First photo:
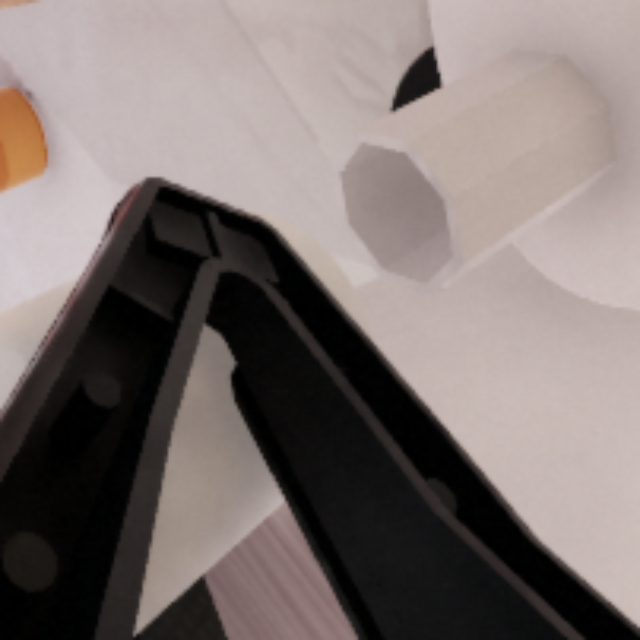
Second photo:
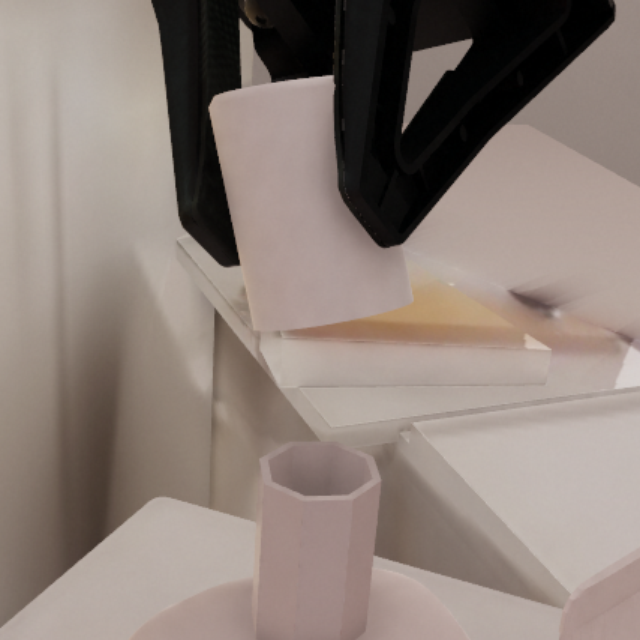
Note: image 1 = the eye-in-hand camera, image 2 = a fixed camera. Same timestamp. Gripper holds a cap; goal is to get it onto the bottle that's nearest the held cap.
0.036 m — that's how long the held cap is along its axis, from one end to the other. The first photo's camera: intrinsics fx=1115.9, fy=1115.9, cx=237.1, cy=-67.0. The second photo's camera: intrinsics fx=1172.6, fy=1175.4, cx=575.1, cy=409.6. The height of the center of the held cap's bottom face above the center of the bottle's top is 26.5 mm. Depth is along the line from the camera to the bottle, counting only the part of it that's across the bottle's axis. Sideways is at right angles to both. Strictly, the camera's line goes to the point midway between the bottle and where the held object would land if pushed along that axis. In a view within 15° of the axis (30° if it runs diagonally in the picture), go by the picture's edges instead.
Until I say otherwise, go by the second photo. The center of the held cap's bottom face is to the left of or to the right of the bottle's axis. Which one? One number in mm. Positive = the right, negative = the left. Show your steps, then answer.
Leading end at (334, 314), bottle at (320, 469)
Gap along the axis ≈ 26.5 mm
Pushed straight on, it lands at (323, 455)
Its miss has a component of 1.8 px to the right
Scale that way ≈ 5.97 px/mm
Offset = 1.8 / 5.97 = 0.3 mm
Final answer: 0.3
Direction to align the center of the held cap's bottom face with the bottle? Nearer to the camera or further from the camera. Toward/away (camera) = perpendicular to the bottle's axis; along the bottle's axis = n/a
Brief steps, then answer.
The second photo: leading end at (334, 314), bottle at (320, 469)
The first photo: leading end at (256, 339), bottle at (394, 213)
Let g be the gap along the axis, d the offset away from the second photo's camera, and s the offset to the right in the second photo
s ≈ 0.3 mm
In the second photo it looks 25.3 mm out along the axis: 0.86 g + 0.51 d = 25.3
In the first photo it looks 18.4 mm out along the axis: 0.77 g - 0.46 d + 0.43 s = 18.4
Solving: g = 26.6 mm, d = 4.8 mm
Final answer: Nearer
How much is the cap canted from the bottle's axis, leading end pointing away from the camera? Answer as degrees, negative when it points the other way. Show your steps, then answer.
If it were straight, the cap would be seen about 67° from end-on
It's seen about 84° from end-on
Its back end leans 84 - 67 = 17° further from the camera, so its leading end points nearer to the camera
Final answer: -17
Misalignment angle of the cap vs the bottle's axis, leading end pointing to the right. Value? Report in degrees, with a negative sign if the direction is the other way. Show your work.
Leading end at (334, 314)
30 mm back along its center line: (296, 126)
If it were straight, that would be at (348, 132)
The difference has a component of 53.4 px to the left
At about 6.65 px/mm, that's 53.4 / 6.65 = 8.0 mm
Its back end leans asin(8.0 / 30) = 15° that way, so its leading end points to the right
Final answer: 15
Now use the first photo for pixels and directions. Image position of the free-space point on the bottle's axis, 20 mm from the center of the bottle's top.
(270, 287)
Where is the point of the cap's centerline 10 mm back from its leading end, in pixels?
(201, 375)
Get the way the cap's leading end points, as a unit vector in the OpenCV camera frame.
[0.52, -0.02, 0.85]
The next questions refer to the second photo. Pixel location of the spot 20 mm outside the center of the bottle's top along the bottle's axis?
(328, 363)
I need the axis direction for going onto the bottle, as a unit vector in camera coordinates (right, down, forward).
[-0.16, 0.88, 0.44]
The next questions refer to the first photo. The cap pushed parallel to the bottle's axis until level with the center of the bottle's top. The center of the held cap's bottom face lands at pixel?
(426, 231)
